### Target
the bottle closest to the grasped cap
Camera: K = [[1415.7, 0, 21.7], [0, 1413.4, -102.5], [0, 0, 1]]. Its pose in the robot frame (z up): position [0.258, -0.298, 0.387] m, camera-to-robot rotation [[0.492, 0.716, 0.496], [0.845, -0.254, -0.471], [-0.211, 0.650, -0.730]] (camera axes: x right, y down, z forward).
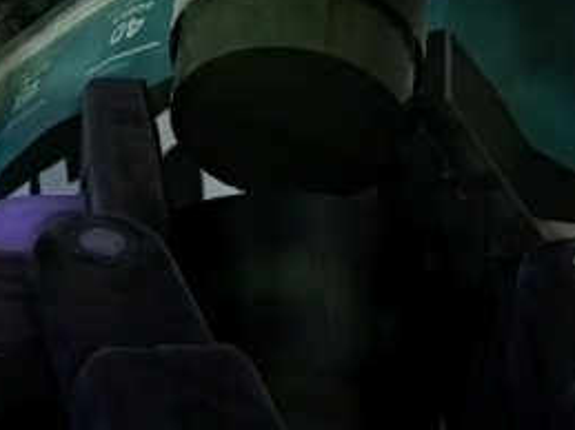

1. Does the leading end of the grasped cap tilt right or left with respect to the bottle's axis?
Left
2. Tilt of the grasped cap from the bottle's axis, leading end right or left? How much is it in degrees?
8 degrees left
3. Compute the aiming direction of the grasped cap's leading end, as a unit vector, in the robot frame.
[-0.27, -0.03, -0.96]
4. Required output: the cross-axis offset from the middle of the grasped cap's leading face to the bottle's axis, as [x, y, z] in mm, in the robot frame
[-2.0, 0.9, 0.0]
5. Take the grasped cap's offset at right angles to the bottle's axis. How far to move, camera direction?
2.2 mm toward the camera.
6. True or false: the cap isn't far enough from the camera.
False
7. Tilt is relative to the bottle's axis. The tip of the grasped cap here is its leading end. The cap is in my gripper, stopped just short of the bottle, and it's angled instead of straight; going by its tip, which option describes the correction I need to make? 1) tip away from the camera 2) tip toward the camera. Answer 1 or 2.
1
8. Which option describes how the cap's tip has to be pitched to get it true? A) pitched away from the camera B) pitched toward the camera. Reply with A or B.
A
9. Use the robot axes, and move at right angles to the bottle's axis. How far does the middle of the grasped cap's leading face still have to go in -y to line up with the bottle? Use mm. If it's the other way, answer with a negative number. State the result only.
-0.9
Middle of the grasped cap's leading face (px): [276, 249]
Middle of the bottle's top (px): [287, 128]
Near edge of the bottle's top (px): [295, 46]
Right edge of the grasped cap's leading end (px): [421, 250]
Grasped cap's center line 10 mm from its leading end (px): [282, 341]
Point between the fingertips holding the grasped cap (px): [259, 155]
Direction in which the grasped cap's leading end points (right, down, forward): [0.05, -0.81, 0.58]
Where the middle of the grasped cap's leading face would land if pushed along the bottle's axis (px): [287, 140]
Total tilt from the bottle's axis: 16 degrees
